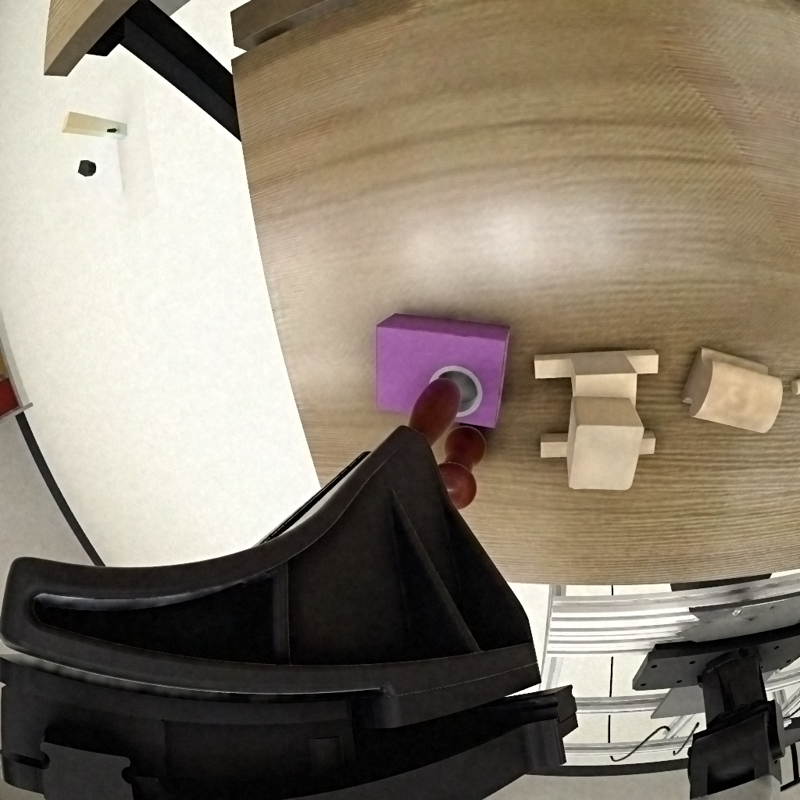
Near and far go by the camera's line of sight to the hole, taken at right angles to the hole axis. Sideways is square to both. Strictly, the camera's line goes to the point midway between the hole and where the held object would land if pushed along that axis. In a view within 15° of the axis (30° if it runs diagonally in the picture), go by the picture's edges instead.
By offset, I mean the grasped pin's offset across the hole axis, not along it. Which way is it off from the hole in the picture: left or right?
Left
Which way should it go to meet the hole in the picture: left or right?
Right
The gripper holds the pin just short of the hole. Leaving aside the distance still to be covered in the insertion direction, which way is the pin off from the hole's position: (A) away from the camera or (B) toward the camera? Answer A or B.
B
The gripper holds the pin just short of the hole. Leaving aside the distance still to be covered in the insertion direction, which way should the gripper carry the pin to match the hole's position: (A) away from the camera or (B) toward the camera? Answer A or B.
A
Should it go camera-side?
No.
